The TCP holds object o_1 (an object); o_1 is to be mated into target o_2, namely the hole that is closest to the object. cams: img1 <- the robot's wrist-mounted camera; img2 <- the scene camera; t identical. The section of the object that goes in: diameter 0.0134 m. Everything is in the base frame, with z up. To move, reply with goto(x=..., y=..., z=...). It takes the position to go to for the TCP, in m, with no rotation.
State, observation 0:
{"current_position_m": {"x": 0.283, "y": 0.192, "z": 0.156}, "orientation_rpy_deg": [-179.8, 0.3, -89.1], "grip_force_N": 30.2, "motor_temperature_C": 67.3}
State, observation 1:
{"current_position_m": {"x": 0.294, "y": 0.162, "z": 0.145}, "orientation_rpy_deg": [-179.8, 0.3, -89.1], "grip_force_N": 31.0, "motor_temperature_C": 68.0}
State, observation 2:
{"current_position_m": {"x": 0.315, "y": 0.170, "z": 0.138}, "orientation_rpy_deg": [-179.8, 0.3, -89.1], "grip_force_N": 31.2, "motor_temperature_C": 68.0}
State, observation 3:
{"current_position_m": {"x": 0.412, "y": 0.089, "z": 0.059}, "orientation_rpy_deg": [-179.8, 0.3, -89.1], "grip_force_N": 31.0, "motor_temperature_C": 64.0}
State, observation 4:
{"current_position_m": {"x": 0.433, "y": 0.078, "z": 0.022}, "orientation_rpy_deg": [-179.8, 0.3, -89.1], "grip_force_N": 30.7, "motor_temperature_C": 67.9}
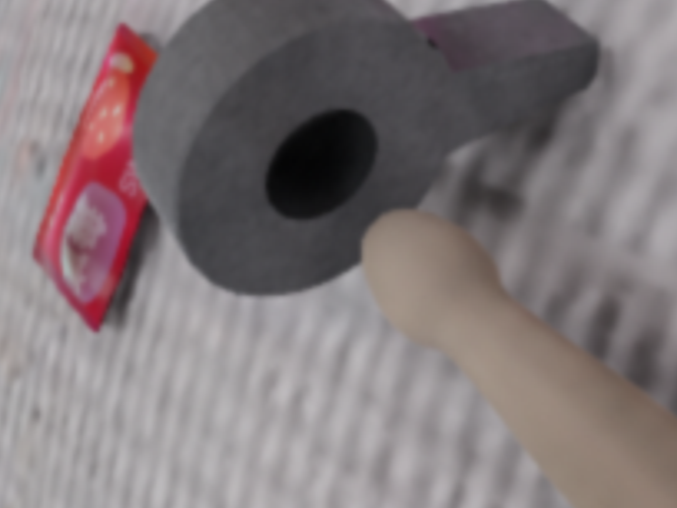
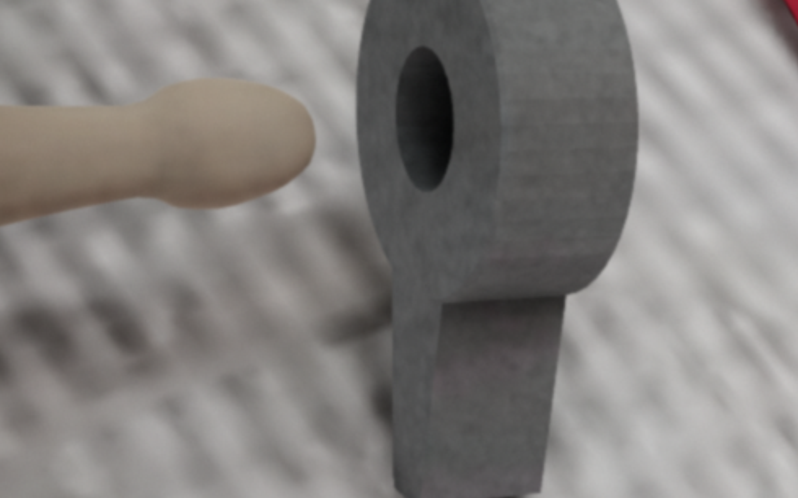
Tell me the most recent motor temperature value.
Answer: 67.9 C

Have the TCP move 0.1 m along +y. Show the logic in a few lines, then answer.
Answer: Now at {"x": 0.433, "y": 0.078, "z": 0.022}
Move by {"x": 0.000, "y": 0.100, "z": 0.000}
x: 0.433 + 0.000 = 0.433
y: 0.078 + 0.100 = 0.178
z: 0.022 + 0.000 = 0.022
Answer: goto(x=0.433, y=0.178, z=0.022)

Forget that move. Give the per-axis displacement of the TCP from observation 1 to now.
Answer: {"x": 0.139, "y": -0.084, "z": -0.123}

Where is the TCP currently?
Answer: {"x": 0.433, "y": 0.078, "z": 0.022}
